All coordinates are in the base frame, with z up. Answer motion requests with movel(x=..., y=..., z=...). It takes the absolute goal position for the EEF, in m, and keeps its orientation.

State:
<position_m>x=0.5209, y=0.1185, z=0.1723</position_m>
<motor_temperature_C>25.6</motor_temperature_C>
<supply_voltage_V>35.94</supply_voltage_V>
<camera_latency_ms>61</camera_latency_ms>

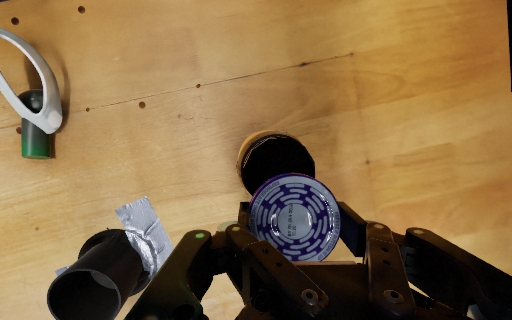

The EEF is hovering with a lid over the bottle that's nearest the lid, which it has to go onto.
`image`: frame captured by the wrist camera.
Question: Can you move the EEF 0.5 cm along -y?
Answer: movel(x=0.5209, y=0.1135, z=0.1723)
